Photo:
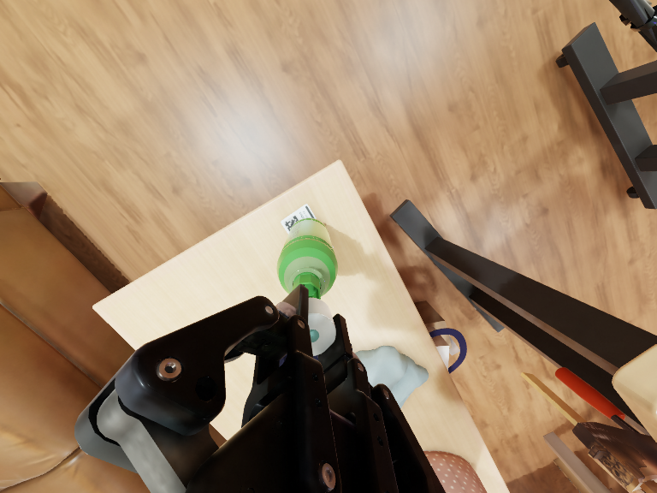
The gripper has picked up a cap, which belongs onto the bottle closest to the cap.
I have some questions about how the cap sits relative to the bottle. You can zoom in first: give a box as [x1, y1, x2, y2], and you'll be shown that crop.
[260, 240, 360, 340]
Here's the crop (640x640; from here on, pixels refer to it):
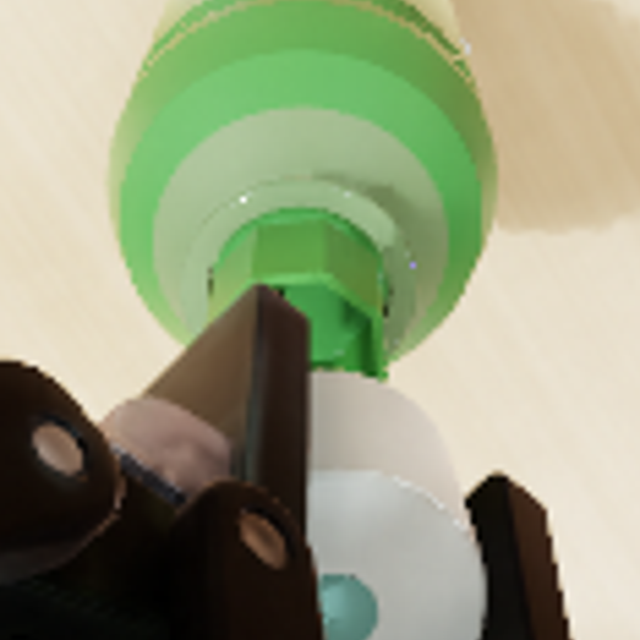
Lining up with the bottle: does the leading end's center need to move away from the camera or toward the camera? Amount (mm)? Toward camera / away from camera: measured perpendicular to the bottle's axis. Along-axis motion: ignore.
away, 2.5 mm
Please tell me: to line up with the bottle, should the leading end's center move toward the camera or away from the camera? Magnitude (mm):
away, 2.5 mm
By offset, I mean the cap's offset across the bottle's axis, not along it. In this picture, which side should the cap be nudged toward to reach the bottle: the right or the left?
It should be nudged toward the left.
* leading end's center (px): (315, 494)
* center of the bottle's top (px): (297, 354)
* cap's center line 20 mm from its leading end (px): (330, 611)
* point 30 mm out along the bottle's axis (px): (291, 485)
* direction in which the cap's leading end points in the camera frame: [-0.15, -0.26, 0.95]
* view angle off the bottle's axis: 28°
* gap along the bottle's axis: 35.3 mm
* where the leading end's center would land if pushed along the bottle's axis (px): (317, 338)
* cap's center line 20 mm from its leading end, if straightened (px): (313, 615)
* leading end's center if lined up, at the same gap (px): (290, 514)
